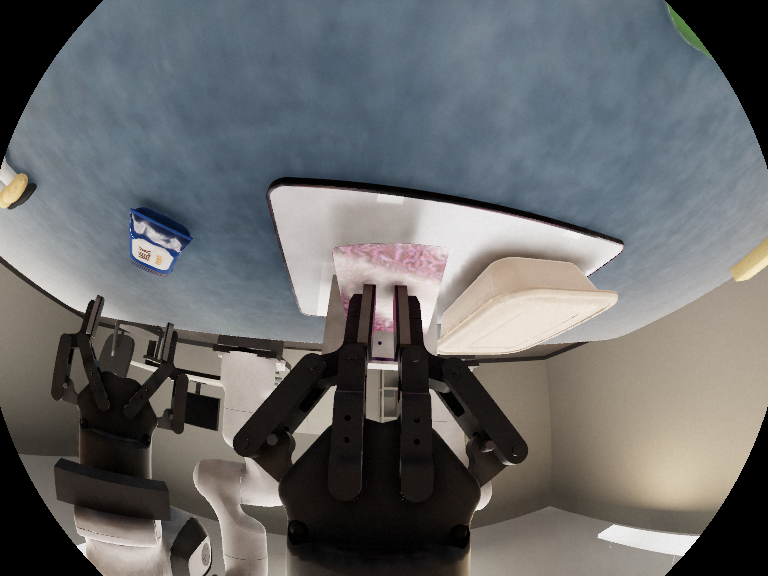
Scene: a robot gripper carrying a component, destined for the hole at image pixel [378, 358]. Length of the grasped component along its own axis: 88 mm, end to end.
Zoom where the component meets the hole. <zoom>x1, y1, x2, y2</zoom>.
<zoom>290, 220, 460, 390</zoom>
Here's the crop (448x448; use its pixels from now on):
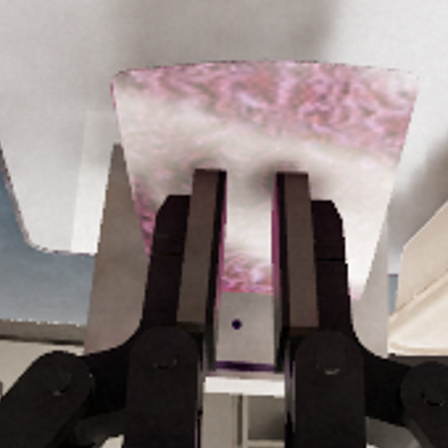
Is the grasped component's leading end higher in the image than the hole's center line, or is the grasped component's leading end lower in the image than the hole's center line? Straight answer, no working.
Higher
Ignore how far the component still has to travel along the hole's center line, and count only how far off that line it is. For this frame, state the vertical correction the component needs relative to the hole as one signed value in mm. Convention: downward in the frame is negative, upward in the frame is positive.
-16.1 mm
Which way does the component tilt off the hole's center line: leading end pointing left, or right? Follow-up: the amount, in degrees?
Left, 1°
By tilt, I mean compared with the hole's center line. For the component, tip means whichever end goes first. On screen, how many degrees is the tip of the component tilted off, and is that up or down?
11°, down
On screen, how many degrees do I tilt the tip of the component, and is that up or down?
11°, up
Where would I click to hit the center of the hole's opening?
x=233, y=366
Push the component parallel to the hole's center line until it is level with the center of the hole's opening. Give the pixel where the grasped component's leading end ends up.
x=256, y=314
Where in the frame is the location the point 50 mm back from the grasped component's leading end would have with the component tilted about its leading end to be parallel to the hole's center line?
x=259, y=227
